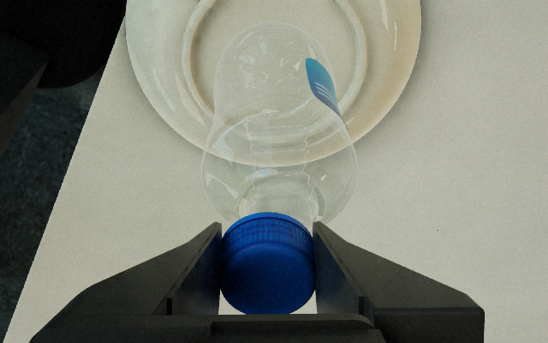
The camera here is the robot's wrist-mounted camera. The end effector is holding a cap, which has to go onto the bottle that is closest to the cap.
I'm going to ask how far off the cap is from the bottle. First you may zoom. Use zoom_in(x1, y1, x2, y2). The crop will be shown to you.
zoom_in(160, 130, 360, 330)
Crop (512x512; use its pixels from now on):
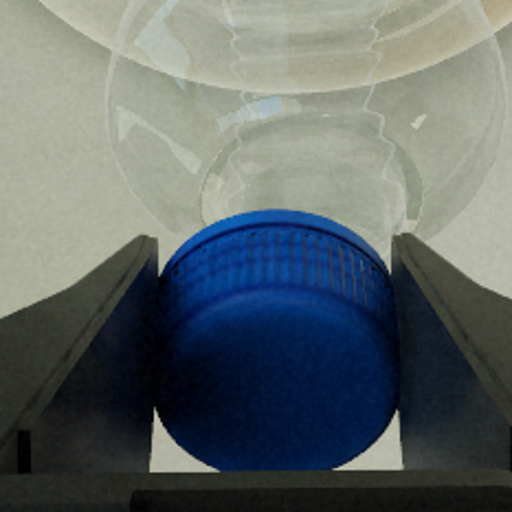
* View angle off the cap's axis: 39°
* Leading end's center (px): [275, 307]
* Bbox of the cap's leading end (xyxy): [153, 208, 396, 398]
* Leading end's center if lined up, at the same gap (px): [317, 305]
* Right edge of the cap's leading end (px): [396, 302]
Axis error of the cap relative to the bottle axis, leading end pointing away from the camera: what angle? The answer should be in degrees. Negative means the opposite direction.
4
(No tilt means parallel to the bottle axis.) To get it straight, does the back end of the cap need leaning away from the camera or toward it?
Away from the camera
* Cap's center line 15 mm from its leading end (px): [277, 386]
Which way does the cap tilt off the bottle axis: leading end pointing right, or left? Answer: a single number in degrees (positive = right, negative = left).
0
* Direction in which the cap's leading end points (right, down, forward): [-0.03, -0.51, 0.86]
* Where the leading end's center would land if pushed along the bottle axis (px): [274, 286]
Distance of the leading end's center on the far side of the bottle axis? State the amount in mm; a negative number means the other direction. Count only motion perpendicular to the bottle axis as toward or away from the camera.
0.1
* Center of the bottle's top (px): [315, 284]
